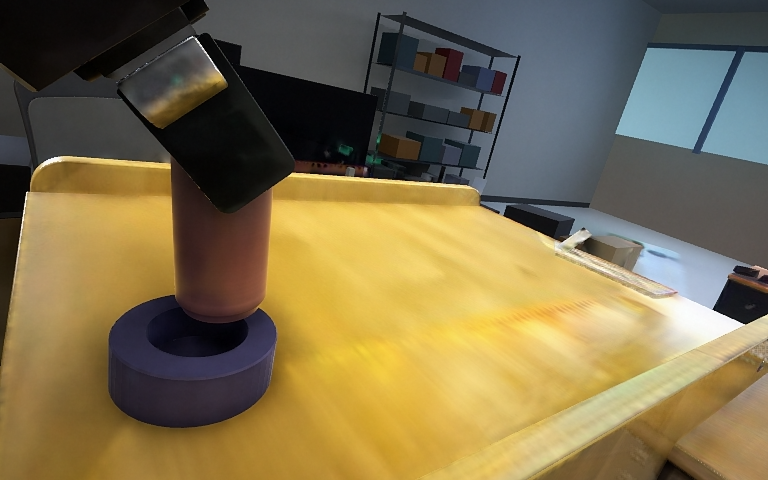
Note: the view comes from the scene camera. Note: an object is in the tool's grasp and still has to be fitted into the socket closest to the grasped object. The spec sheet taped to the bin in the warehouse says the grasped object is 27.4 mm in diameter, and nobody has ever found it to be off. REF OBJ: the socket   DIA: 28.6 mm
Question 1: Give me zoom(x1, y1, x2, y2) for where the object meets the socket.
zoom(100, 140, 340, 380)
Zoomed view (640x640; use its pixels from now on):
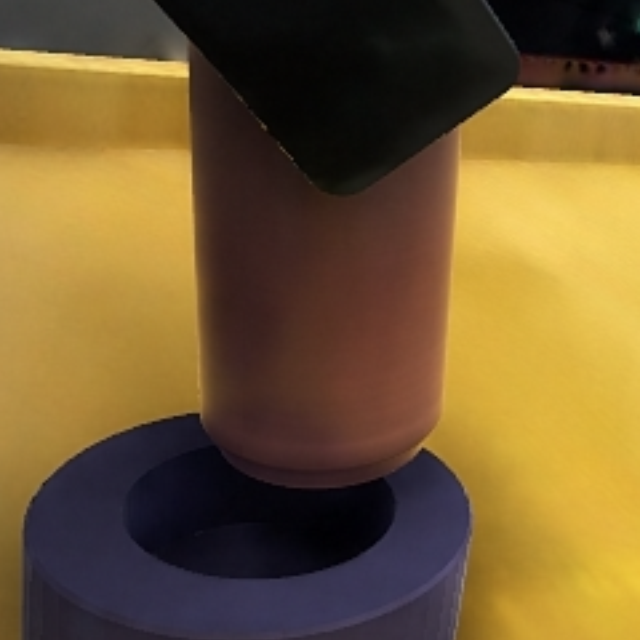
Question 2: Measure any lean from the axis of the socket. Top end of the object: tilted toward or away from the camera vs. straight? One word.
toward
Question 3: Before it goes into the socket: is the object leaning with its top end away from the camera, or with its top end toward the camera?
toward
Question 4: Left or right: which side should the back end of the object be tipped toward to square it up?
Right
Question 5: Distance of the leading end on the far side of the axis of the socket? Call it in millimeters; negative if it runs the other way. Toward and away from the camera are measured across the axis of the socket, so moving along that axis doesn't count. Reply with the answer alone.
10
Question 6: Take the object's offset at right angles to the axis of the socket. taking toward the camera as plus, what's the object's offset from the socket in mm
-10 mm
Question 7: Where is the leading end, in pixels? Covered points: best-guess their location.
(325, 431)
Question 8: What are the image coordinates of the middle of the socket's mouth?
(265, 503)
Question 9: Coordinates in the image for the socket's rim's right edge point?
(396, 505)
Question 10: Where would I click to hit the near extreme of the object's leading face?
(322, 492)
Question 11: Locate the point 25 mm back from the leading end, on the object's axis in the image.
(328, 245)
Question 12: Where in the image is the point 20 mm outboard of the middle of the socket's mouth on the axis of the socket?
(279, 344)
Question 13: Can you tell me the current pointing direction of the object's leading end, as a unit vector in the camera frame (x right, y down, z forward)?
[-0.17, 0.90, 0.40]
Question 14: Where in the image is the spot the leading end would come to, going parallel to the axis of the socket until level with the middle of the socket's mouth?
(322, 461)
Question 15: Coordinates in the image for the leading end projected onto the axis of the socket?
(268, 471)
